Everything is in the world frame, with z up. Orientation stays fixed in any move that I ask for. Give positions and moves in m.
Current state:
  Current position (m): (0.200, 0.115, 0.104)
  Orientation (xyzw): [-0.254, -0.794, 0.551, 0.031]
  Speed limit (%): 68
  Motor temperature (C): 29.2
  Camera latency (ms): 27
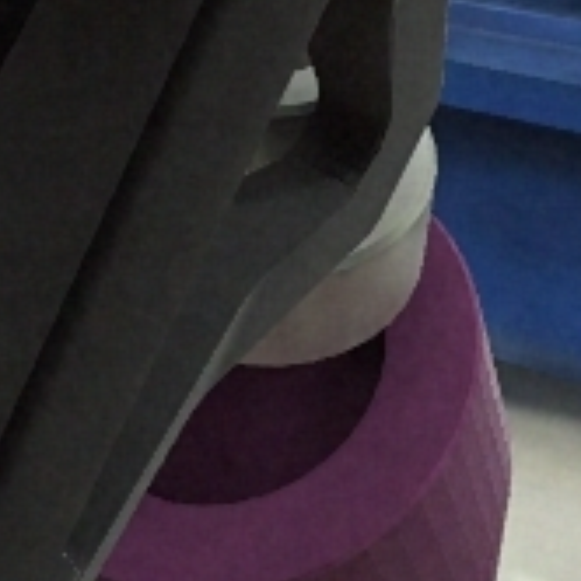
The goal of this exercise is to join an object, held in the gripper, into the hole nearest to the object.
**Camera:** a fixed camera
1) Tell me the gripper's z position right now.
0.104 m

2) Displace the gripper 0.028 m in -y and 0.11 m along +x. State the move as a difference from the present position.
(0.110, -0.028, 0.000)
